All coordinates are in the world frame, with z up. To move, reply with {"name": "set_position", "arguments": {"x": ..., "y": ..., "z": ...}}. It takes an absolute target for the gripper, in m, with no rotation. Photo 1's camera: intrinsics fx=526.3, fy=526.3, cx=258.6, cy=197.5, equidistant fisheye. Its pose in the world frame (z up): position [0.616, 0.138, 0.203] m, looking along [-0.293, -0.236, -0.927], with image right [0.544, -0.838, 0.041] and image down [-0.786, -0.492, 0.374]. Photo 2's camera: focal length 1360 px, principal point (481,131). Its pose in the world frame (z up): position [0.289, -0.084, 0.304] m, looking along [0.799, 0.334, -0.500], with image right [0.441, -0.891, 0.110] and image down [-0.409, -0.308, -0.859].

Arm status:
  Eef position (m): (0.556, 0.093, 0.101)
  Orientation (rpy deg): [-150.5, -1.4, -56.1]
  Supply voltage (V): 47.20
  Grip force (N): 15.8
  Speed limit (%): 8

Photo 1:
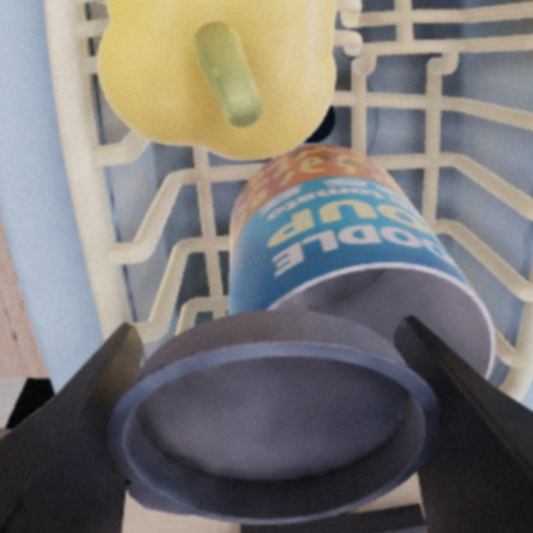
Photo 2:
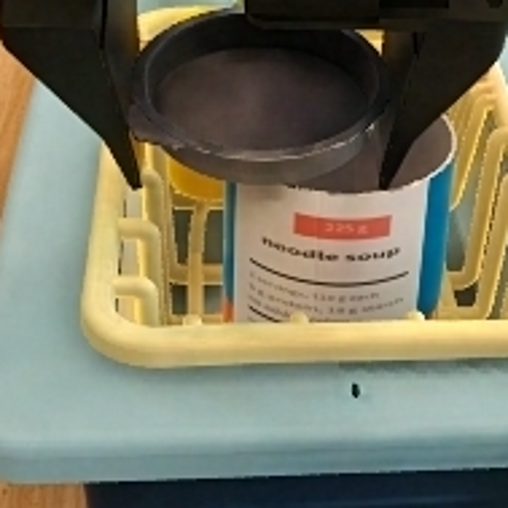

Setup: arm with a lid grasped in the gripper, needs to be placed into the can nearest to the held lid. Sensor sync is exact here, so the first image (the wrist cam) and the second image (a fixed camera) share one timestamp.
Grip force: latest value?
15.8 N
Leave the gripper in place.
{"name": "set_position", "arguments": {"x": 0.556, "y": 0.093, "z": 0.101}}
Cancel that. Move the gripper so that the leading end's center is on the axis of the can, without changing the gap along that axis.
{"name": "set_position", "arguments": {"x": 0.569, "y": 0.076, "z": 0.101}}
